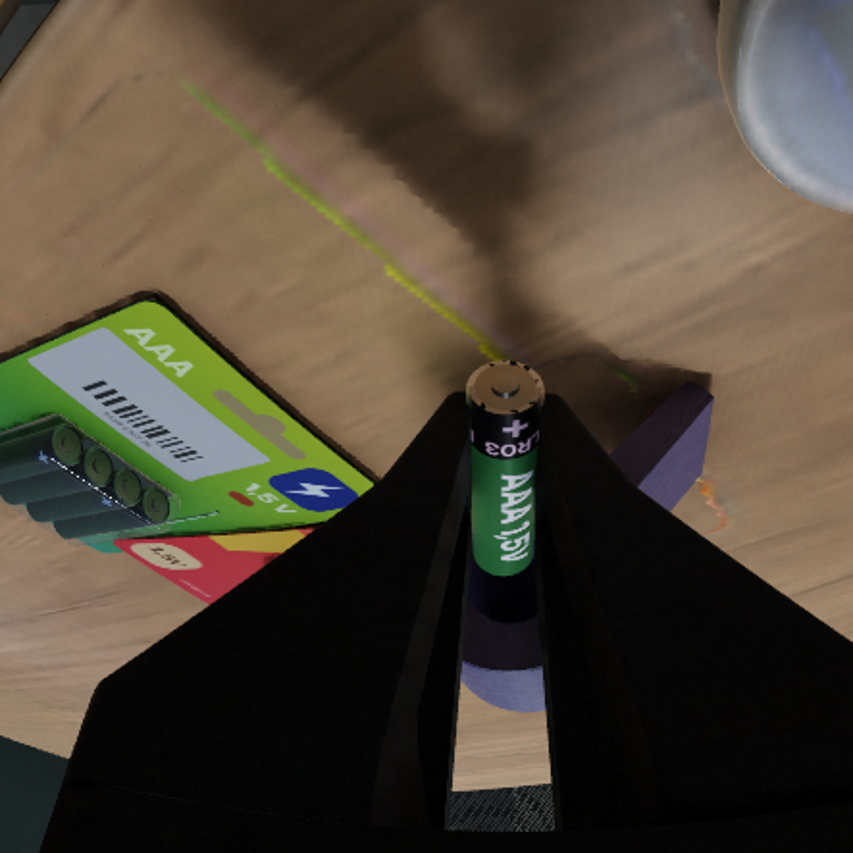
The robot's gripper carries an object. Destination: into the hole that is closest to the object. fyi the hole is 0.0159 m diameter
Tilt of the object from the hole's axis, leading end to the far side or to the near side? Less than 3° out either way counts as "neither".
near side
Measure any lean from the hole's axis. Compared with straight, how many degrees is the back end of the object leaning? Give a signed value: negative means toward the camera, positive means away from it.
+5°
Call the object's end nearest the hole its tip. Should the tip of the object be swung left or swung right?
It should be swung right.
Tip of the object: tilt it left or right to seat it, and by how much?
Right by 9°
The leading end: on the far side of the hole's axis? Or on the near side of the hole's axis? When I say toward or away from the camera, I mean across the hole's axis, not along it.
far side
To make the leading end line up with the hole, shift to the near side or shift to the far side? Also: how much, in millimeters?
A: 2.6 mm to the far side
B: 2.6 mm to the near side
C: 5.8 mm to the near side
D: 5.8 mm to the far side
B
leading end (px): (503, 551)
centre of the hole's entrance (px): (510, 581)
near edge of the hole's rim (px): (523, 620)
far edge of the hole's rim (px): (498, 542)
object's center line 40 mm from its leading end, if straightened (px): (467, 432)
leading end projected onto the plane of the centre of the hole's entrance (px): (508, 568)
